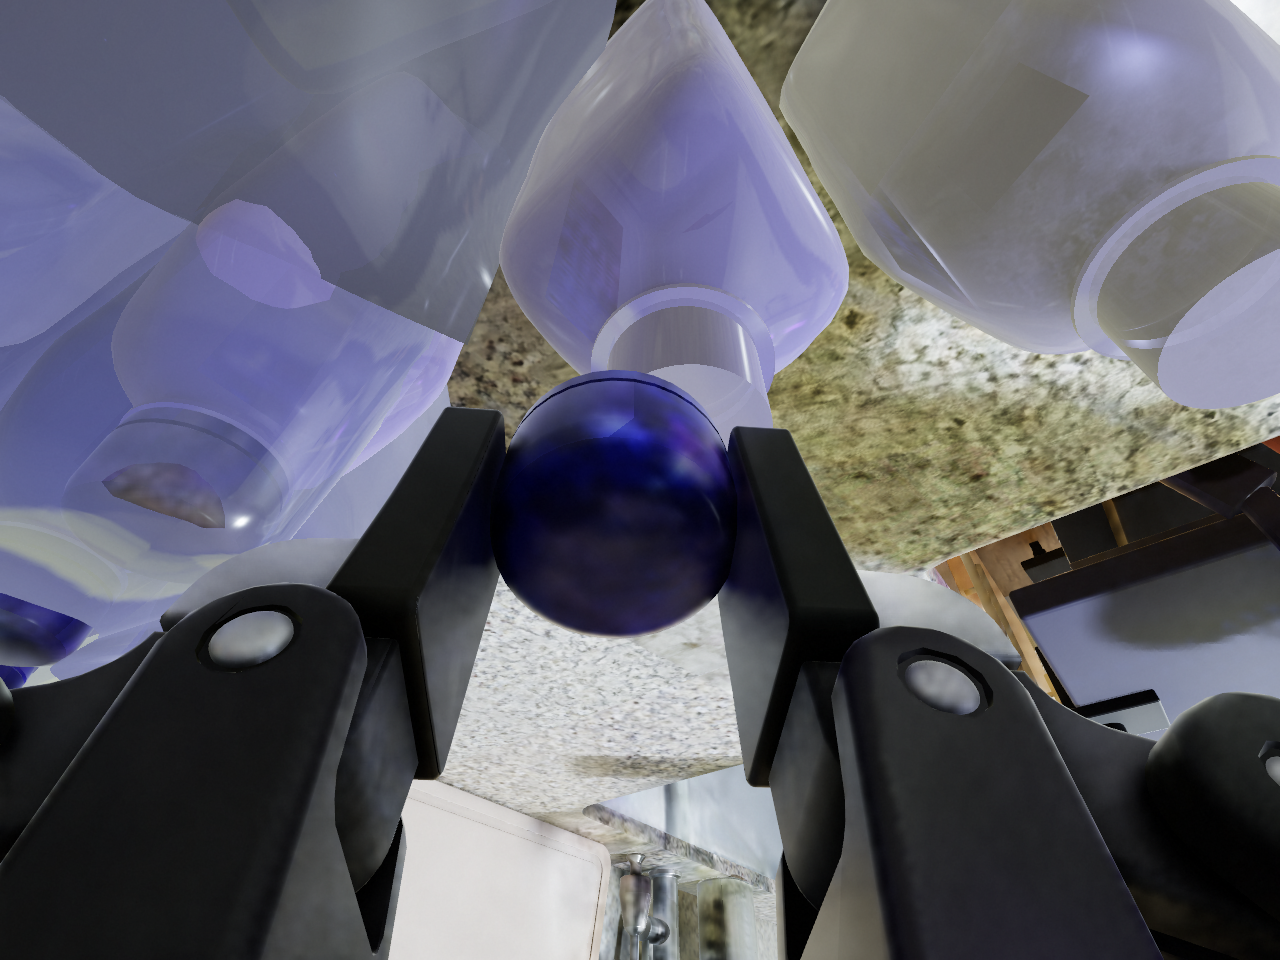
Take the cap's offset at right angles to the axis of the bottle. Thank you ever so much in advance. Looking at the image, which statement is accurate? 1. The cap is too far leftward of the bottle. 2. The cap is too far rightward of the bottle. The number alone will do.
1

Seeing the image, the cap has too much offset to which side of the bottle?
The left

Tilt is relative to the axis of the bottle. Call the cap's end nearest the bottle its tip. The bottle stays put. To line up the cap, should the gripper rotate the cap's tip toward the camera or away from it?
Rotate the tip 15.0° toward the camera.

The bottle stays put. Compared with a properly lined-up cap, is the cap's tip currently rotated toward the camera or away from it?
The tip is rotated 15.0° away from the camera.

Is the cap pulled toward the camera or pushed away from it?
pulled
